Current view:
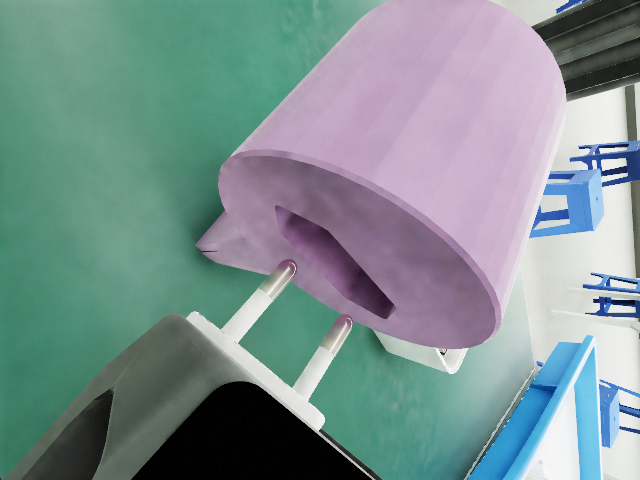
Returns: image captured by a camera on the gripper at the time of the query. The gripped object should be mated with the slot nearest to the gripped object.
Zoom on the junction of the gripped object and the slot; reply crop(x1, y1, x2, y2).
crop(200, 100, 500, 400)
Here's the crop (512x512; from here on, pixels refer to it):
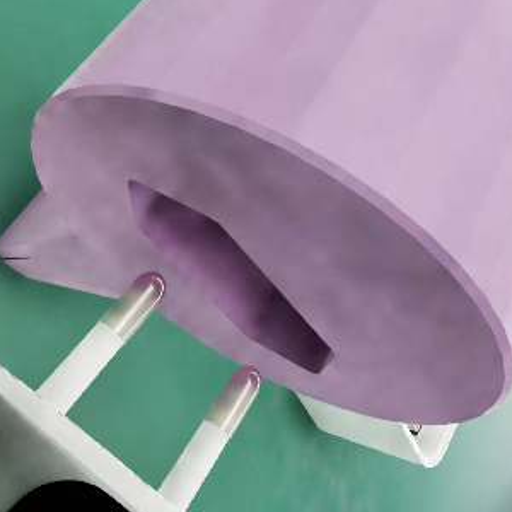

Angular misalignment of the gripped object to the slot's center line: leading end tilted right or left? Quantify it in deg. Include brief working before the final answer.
Leading end at (209, 323)
10 mm back along its center line: (160, 389)
If it were straight, that would be at (166, 394)
The difference has a component of 6.9 px left
At about 8.58 px/mm, that's 6.9 / 8.58 = 0.8 mm
Its rear end leans asin(0.8 / 10) = 5° that way, so its leading end points right
So: 5° right

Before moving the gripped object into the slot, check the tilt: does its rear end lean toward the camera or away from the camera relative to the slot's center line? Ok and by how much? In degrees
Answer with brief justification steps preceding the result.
Leading end at (209, 323)
10 mm back along its center line: (160, 389)
If it were straight, that would be at (166, 394)
The difference has a component of 0.3 px toward the camera
At about 1.27 px/mm, that's 0.3 / 1.27 = 0.2 mm
Its rear end leans asin(0.2 / 10) = 1° that way, so its leading end points away from the camera
So: 1° toward

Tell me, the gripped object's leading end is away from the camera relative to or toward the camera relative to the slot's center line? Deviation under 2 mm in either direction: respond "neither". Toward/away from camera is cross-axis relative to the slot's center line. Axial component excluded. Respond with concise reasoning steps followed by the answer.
Leading end at (209, 323), slot at (235, 289)
Gap along the axis ≈ 2.4 mm
Pushed straight in, it lands at (218, 308)
Its miss has a component of 24.0 px away from the camera
Scale that way ≈ 2.81 px/mm
Offset = 24.0 / 2.81 = 8.5 mm
So: Away
